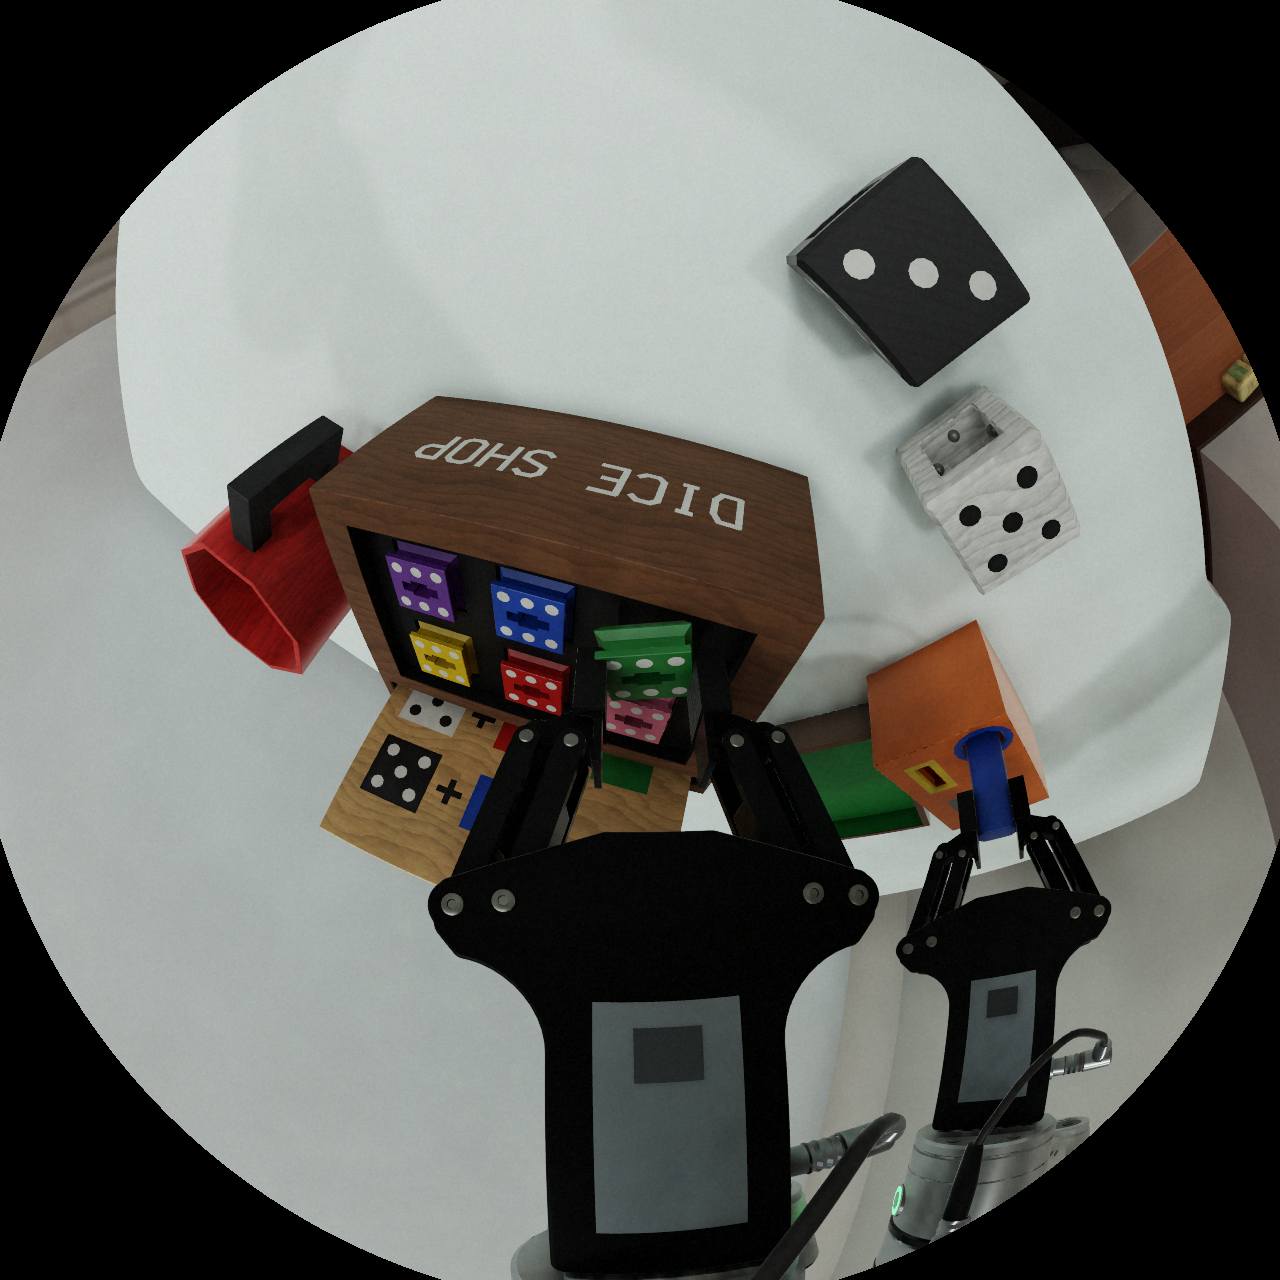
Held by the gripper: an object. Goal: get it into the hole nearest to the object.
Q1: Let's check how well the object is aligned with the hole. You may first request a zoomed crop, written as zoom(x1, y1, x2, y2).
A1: zoom(530, 480, 790, 740)
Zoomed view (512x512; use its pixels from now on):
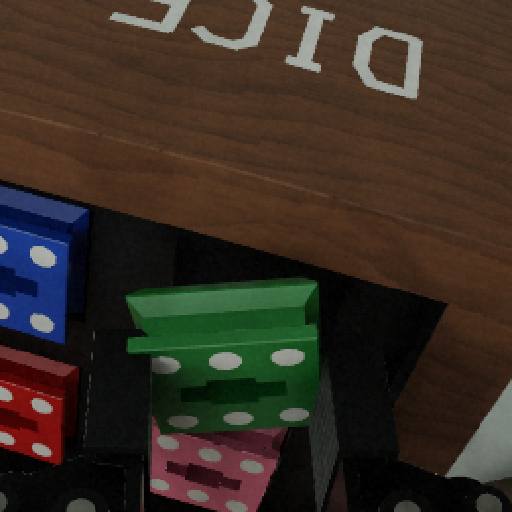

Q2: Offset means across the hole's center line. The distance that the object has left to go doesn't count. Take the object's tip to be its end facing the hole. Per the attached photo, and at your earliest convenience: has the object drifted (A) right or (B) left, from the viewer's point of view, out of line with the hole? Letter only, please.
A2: B

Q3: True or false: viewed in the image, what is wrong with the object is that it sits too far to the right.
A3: False

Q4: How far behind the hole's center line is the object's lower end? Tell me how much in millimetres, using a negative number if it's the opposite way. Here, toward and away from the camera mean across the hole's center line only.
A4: -11.3

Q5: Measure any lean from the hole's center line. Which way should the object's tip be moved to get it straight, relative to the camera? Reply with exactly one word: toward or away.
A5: away

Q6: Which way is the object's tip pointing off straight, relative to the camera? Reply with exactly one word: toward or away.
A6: toward

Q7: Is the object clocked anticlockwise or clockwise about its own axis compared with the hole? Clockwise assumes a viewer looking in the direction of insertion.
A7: anticlockwise

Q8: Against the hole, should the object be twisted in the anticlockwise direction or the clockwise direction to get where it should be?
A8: clockwise

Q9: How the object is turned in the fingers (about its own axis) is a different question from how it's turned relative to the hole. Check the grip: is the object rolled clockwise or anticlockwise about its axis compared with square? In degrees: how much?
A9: anticlockwise, 10°
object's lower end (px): x=231, y=326
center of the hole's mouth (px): x=249, y=315
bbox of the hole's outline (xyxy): [158, 233, 353, 387]
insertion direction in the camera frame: [0.22, -0.72, 0.65]
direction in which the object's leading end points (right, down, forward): [0.00, -0.83, 0.56]
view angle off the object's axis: 57°
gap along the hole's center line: 12.9 mm
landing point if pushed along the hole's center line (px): x=248, y=265
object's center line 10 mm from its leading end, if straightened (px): x=216, y=378
